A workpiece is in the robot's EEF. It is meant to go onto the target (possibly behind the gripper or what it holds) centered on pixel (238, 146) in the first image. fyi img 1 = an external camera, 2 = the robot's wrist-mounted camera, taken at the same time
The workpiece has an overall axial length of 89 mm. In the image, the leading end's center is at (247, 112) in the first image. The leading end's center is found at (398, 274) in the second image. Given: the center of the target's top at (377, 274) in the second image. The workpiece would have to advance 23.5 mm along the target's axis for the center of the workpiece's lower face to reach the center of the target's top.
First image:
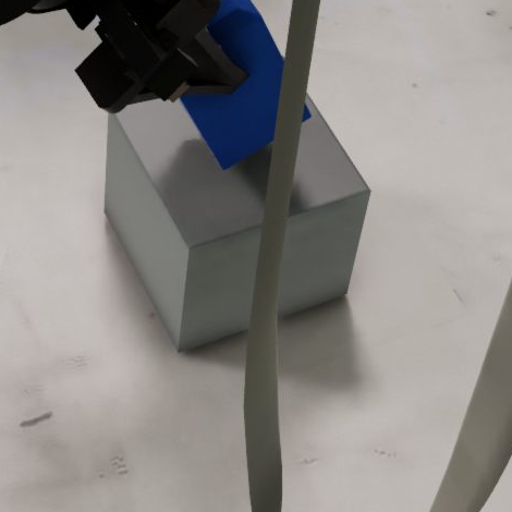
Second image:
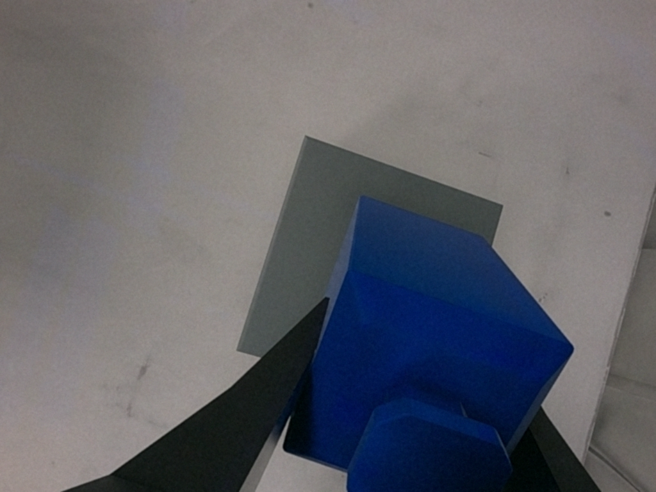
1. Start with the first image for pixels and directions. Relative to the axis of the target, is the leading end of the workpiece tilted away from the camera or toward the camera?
Away
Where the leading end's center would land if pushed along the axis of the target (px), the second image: (380, 272)
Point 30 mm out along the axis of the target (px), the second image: (399, 277)
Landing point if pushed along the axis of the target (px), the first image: (242, 147)

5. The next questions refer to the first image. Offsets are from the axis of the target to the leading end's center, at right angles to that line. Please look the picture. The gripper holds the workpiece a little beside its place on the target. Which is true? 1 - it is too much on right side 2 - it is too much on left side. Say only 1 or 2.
1

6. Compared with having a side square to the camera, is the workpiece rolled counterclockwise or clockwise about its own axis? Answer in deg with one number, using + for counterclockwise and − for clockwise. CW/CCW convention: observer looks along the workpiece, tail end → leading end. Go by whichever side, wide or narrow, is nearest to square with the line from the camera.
4
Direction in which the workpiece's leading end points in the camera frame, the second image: [0.10, -0.31, 0.94]
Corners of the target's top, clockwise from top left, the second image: (304, 133), (505, 204), (447, 410), (235, 351)
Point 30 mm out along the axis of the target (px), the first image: (244, 101)
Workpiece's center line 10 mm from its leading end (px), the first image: (239, 99)
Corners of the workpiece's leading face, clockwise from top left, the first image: (183, 108), (269, 56), (312, 116), (223, 171)

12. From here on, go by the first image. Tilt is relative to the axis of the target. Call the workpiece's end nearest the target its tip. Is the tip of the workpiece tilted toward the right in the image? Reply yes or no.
yes

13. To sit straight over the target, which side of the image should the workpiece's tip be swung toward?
Left
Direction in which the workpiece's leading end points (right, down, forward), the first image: [0.29, 0.57, 0.76]

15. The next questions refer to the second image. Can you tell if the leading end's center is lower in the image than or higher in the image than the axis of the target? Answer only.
Higher

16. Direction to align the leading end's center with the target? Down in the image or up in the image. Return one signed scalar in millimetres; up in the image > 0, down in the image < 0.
-1
